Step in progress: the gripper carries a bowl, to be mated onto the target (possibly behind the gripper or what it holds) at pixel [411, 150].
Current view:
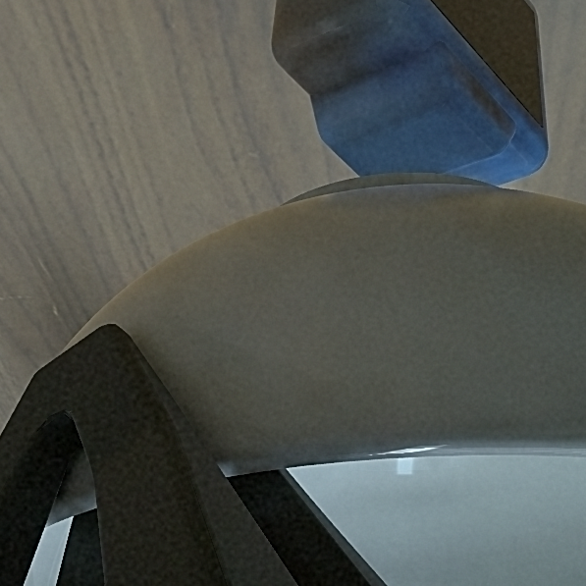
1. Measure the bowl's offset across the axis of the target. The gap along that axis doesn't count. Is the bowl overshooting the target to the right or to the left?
left

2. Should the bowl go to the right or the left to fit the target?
It should go to the right.

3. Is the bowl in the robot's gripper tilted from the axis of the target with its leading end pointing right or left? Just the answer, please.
left

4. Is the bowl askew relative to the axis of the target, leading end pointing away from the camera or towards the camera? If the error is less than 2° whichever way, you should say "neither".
towards

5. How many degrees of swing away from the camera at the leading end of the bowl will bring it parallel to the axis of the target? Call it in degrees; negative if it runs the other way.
4

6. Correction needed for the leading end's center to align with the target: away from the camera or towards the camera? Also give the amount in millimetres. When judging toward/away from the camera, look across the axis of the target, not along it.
away, 8.1 mm

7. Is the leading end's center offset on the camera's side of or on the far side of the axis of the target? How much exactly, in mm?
camera's side, 8.1 mm
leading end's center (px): (393, 256)
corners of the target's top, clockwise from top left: (320, 144), (448, 96), (504, 157), (378, 199)
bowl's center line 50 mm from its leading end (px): (422, 533)
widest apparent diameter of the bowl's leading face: 306 px
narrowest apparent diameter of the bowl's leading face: 153 px
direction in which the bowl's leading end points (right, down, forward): [0.03, -0.78, 0.62]
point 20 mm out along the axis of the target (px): (409, 231)
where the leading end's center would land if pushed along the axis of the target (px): (397, 125)
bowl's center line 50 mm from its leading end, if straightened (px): (385, 524)
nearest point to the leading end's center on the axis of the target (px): (408, 281)
